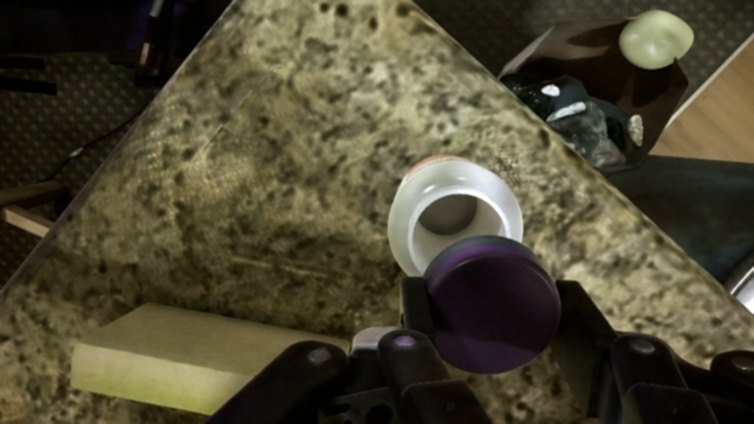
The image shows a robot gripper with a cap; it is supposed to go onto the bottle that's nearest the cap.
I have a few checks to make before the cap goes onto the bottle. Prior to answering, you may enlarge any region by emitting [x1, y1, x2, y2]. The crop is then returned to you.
[380, 120, 680, 420]
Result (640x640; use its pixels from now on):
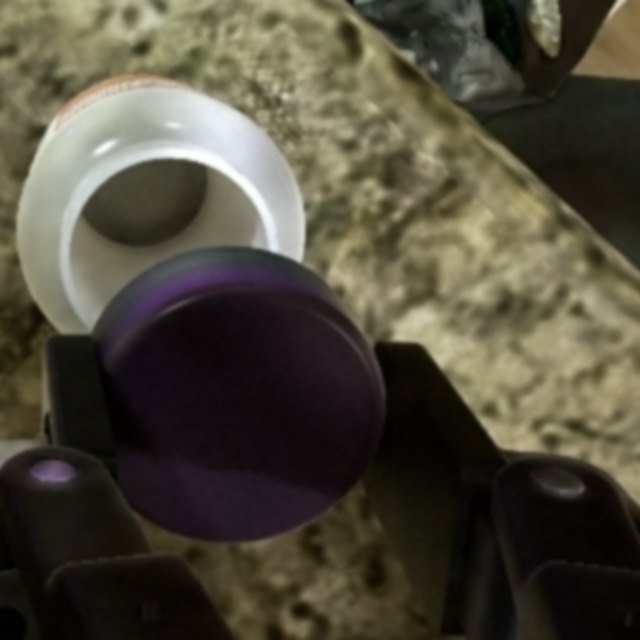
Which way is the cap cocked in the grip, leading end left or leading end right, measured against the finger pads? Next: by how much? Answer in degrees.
Left, 1°
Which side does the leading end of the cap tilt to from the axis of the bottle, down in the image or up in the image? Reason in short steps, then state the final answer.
Leading end at (220, 373)
10 mm back along its center line: (233, 408)
If it were straight, that would be at (228, 393)
The difference has a component of 15.3 px down in the image
At about 7.23 px/mm, that's 15.3 / 7.23 = 2.1 mm
Its tail end leans asin(2.1 / 10) = 12° that way, so its leading end points up in the image
Answer: Up
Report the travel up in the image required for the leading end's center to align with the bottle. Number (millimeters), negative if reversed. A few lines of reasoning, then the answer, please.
Leading end at (220, 373), bottle at (168, 256)
Gap along the axis ≈ 18.7 mm
Pushed straight on, it lands at (207, 340)
Its miss has a component of 83.4 px down in the image
Scale that way ≈ 6.26 px/mm
Offset = 83.4 / 6.26 = 13.3 mm
Answer: 13.3
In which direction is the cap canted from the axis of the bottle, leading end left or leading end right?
Left
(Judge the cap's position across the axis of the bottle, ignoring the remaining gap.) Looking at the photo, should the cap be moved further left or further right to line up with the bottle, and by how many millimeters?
Further left, 6.3 mm
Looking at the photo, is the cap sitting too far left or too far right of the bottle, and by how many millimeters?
Too far right, 6.3 mm
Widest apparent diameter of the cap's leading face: 281 px
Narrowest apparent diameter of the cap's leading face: 245 px
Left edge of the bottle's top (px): (58, 254)
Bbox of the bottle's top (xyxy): [60, 148, 279, 362]
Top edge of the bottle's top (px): (170, 146)
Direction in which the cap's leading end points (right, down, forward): [0.00, -0.34, 0.94]
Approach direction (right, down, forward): [0.07, -0.13, 0.99]
